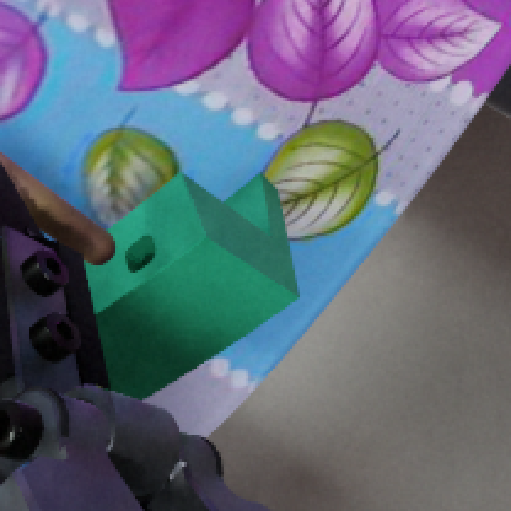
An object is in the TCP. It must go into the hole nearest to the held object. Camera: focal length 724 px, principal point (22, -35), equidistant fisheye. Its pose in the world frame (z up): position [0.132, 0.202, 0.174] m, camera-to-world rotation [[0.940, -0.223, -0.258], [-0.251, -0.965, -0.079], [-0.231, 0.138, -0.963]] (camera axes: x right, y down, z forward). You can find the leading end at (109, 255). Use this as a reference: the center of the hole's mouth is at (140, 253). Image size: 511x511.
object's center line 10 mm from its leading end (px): (71, 228)
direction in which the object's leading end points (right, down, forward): [0.75, 0.64, 0.13]
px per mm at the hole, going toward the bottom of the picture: 4.9
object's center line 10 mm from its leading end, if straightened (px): (73, 234)
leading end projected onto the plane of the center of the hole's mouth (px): (137, 271)
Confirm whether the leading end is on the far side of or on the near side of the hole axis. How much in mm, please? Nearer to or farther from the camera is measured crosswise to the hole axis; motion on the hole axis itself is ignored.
near side, 2.2 mm
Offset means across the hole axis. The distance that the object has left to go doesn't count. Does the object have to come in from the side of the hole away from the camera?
No
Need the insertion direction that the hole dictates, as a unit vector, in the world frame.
[0.46, -0.79, -0.41]
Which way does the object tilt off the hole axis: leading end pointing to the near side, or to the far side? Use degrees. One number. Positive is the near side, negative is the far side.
11
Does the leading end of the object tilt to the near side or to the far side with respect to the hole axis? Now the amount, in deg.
near side, 11°
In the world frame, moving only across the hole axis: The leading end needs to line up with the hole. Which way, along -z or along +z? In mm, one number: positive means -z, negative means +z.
3.4
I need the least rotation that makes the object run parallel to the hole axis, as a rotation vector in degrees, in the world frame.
[9, 7, -2]
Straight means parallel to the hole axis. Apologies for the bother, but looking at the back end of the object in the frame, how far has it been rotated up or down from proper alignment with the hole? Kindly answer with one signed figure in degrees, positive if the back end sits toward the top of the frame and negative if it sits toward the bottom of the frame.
+4°
